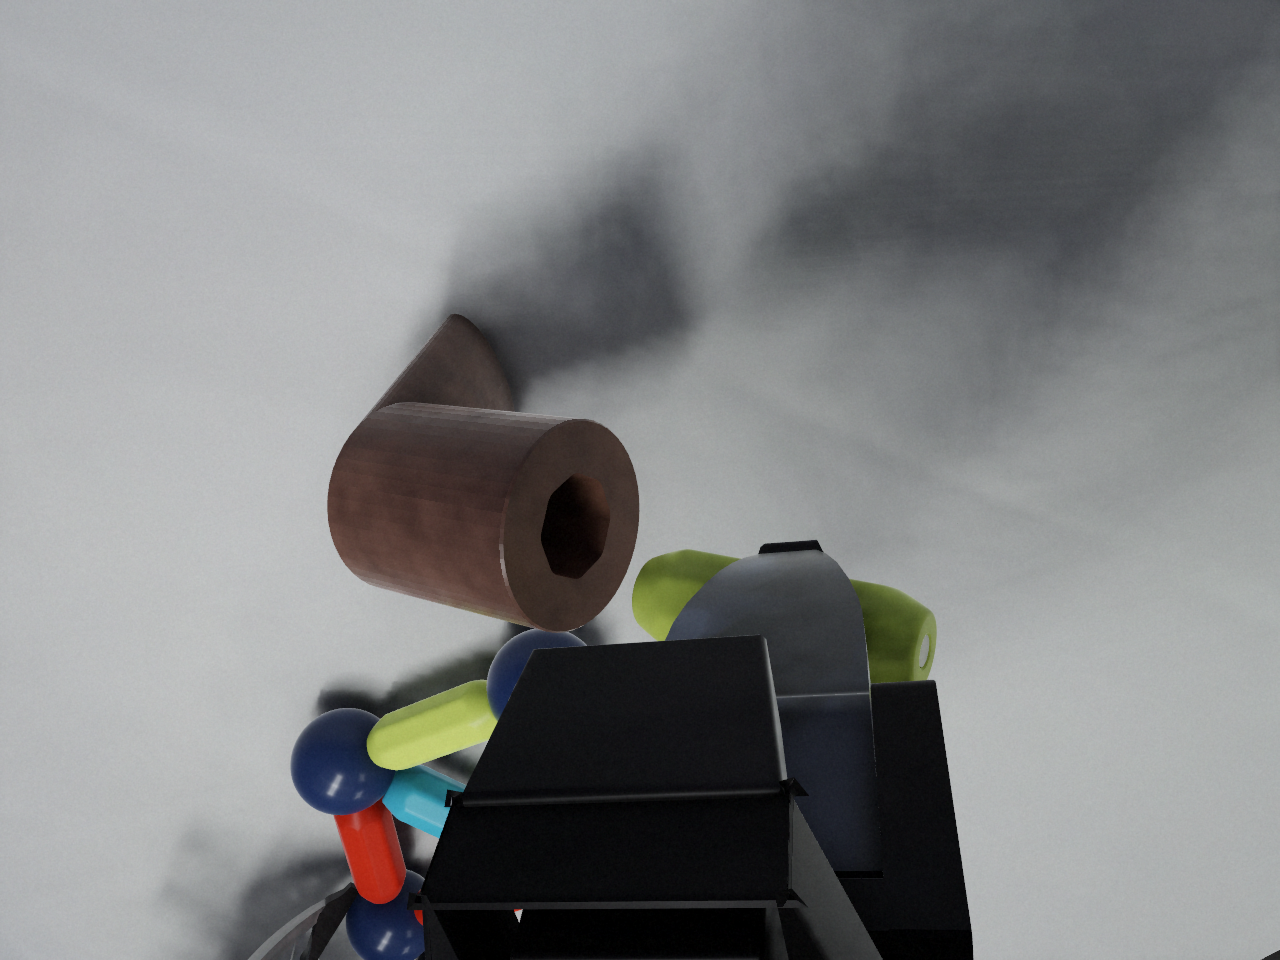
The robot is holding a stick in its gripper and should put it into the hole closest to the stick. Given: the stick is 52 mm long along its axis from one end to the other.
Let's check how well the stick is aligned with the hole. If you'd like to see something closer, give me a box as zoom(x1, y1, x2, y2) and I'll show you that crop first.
zoom(490, 230, 1020, 760)
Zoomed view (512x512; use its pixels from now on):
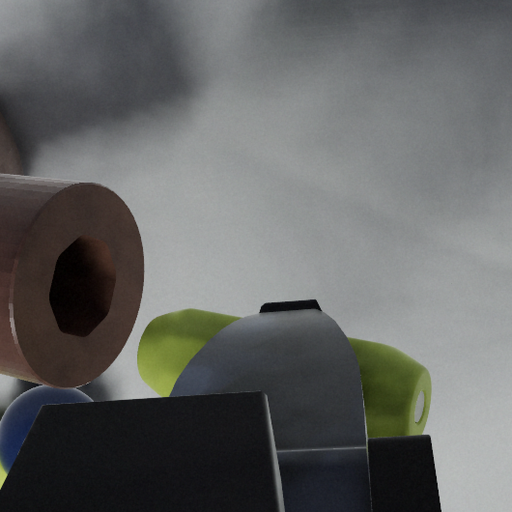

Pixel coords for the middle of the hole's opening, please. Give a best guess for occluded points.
(84, 286)

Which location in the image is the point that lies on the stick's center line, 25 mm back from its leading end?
(271, 375)

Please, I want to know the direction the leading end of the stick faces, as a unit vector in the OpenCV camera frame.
[-0.84, -0.12, 0.53]

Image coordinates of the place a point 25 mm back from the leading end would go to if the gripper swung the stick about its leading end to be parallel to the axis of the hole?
(268, 374)

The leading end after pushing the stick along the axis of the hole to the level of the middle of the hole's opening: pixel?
(80, 333)

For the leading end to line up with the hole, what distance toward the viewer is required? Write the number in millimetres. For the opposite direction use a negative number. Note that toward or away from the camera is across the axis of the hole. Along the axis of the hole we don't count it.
+2

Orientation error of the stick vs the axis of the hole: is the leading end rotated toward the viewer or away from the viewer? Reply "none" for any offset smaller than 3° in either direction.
toward
